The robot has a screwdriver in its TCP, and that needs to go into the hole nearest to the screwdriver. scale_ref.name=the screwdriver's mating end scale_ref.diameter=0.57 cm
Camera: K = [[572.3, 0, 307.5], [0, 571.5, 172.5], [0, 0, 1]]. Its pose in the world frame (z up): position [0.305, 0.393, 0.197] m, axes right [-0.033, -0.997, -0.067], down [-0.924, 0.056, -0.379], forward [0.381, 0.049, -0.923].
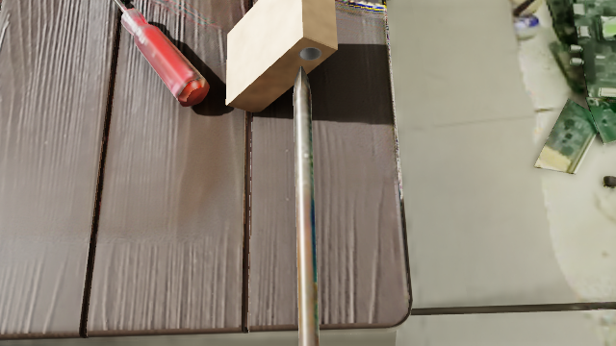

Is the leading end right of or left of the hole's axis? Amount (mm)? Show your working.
Leading end at (301, 66), hole at (310, 53)
Gap along the axis ≈ 5.9 mm
Pushed straight in, it lands at (300, 51)
Its miss has a component of 9.3 px left
Scale that way ≈ 3.04 px/mm
Offset = 9.3 / 3.04 = 3.1 mm
=> Left, 3.1 mm
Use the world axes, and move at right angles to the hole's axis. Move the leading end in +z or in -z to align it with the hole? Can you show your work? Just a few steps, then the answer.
Move right ≈ 3.0 mm, along [0.00, -1.00, -0.05]
Move away from the camera ≈ 1.7 mm, along [0.00, 0.05, -1.00]
z: 3.0 × -0.05 + 1.7 × -1.0 = -1.8 mm
=> -z
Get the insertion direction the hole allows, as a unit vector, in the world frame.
[1.00, 0.00, 0.00]
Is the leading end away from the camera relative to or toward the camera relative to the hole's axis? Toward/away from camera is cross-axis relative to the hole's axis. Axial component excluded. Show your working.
Leading end at (301, 66), hole at (310, 53)
Gap along the axis ≈ 5.9 mm
Pushed straight in, it lands at (300, 51)
Its miss has a component of 3.0 px toward the camera
Scale that way ≈ 1.75 px/mm
Offset = 3.0 / 1.75 = 1.7 mm
=> Toward
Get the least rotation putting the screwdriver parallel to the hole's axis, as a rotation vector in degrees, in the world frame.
[0, 5, 0]
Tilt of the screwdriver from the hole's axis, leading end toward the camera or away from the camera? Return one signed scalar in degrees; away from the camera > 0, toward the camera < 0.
-5
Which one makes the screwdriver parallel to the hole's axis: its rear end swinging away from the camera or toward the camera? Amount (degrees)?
Toward, 5°
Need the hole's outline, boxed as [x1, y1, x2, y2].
[299, 47, 320, 59]
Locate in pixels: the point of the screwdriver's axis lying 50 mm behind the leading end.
(306, 217)
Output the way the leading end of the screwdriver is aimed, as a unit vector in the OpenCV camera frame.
[-0.03, -0.95, 0.30]
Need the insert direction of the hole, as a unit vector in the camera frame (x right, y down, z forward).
[-0.03, -0.92, 0.38]
